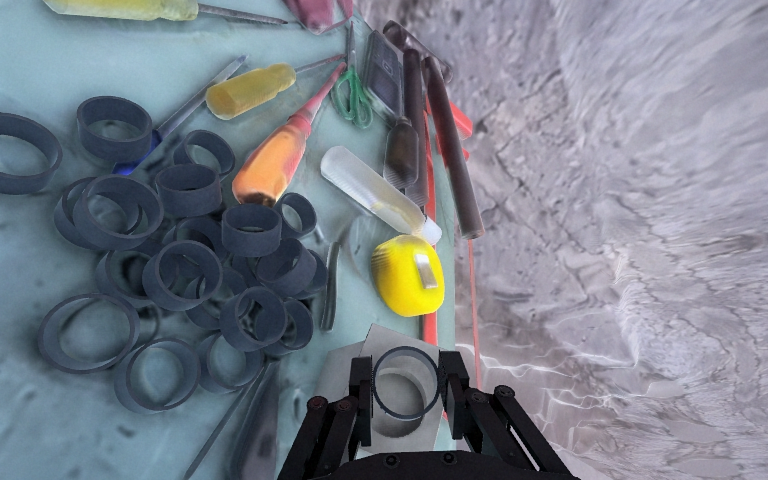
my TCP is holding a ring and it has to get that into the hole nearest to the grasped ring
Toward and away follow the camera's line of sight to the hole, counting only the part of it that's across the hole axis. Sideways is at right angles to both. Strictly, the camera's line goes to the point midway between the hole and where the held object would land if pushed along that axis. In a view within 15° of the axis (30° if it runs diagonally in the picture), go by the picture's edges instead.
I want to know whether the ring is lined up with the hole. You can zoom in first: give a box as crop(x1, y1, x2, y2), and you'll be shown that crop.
crop(330, 330, 470, 470)
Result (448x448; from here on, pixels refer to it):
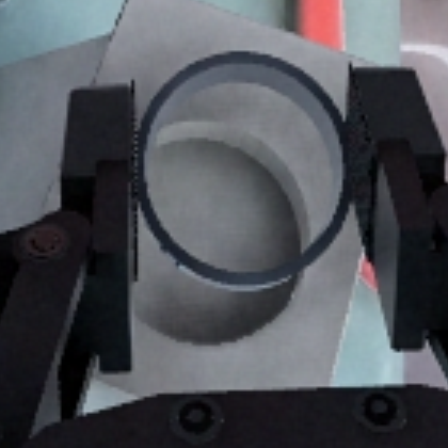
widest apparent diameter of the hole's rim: 226 px
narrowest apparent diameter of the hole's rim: 211 px
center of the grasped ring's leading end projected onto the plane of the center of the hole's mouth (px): (228, 205)
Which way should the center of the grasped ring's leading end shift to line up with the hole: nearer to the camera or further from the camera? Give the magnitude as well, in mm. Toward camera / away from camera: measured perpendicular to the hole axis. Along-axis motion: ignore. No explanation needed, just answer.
nearer, 4.4 mm
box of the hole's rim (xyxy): [97, 120, 309, 344]
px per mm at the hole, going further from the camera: 6.8
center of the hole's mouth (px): (203, 226)
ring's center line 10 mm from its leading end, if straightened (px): (248, 154)
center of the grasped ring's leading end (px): (239, 176)
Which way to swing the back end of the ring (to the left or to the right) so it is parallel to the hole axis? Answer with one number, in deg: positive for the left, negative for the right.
-1
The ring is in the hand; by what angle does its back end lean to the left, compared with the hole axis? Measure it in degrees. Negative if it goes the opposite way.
1
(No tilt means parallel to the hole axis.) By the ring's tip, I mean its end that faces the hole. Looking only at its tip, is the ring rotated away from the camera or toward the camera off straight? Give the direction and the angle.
Away from the camera, 11°
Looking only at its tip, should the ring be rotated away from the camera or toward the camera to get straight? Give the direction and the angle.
Toward the camera, 11°
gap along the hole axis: 14.3 mm
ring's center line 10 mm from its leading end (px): (242, 167)
